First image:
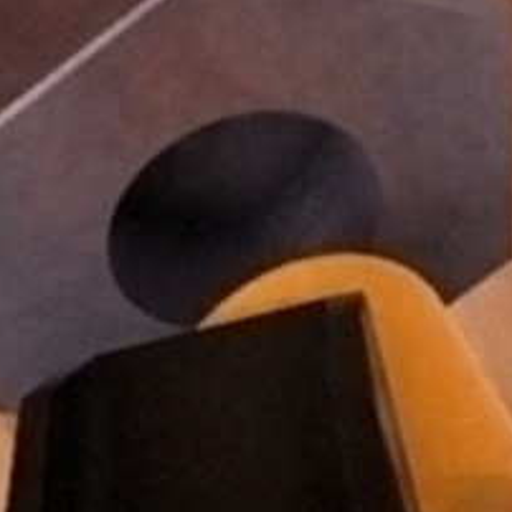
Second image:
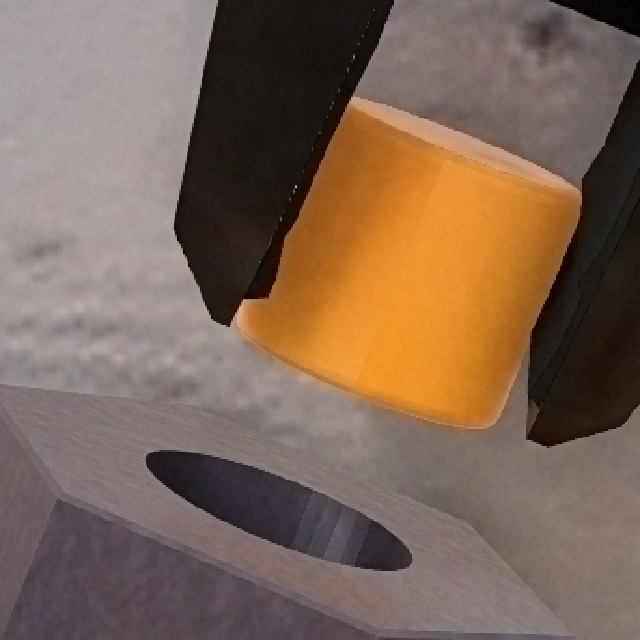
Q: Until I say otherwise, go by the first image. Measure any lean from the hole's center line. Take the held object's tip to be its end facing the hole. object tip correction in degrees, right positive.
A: 3
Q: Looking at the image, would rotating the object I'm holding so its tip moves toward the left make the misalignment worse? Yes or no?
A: Yes
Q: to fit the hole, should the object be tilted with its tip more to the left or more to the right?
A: right
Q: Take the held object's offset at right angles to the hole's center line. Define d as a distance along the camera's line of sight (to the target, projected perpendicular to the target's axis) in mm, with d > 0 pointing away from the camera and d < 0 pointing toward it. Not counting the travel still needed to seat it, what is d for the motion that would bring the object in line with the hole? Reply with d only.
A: -2.8
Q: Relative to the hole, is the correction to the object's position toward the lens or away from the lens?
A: Toward the lens
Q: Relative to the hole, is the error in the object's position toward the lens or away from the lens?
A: Away from the lens
